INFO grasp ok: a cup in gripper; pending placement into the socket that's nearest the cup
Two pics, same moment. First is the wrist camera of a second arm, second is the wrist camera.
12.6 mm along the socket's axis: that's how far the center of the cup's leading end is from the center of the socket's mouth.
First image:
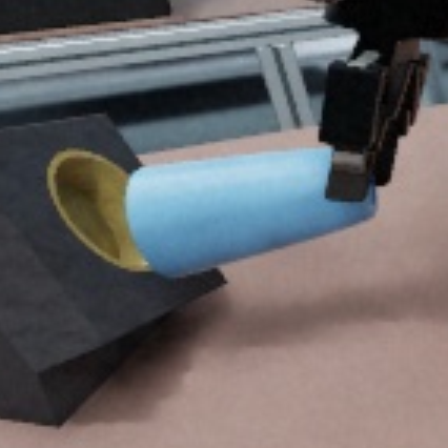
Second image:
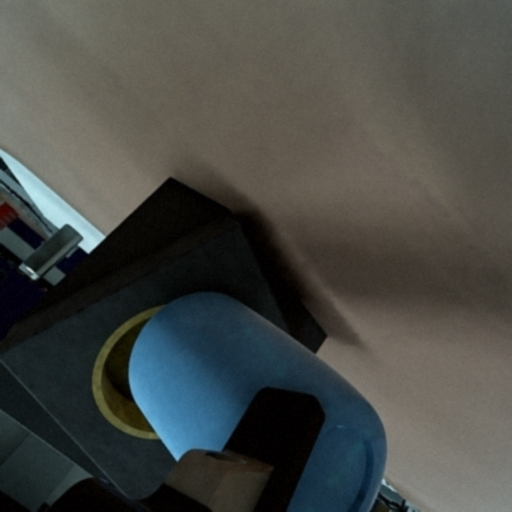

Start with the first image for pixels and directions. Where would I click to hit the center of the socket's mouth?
(112, 211)

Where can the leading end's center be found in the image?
(159, 223)

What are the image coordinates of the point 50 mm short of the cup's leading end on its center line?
(257, 204)

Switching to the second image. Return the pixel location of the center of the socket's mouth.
(175, 374)

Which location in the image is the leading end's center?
(200, 359)

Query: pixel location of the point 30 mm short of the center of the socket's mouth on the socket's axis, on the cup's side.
(183, 406)

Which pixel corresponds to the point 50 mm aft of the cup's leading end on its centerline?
(241, 398)

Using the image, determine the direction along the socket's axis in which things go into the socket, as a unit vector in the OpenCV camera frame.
[-0.33, -0.27, 0.90]

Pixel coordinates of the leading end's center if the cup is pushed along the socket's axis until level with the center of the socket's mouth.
(196, 348)

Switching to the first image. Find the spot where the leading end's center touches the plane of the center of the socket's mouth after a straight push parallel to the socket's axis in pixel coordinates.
(136, 231)

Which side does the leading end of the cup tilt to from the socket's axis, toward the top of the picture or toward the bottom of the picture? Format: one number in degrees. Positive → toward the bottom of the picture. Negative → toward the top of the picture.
-14

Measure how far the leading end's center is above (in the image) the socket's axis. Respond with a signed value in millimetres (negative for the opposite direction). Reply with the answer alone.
-18

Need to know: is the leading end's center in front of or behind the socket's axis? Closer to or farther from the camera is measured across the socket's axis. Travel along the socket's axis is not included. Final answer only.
behind

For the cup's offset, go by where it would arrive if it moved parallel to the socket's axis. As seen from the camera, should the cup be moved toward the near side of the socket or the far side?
near

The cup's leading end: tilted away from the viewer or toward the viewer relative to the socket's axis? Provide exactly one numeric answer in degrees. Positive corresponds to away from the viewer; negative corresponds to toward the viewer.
-3
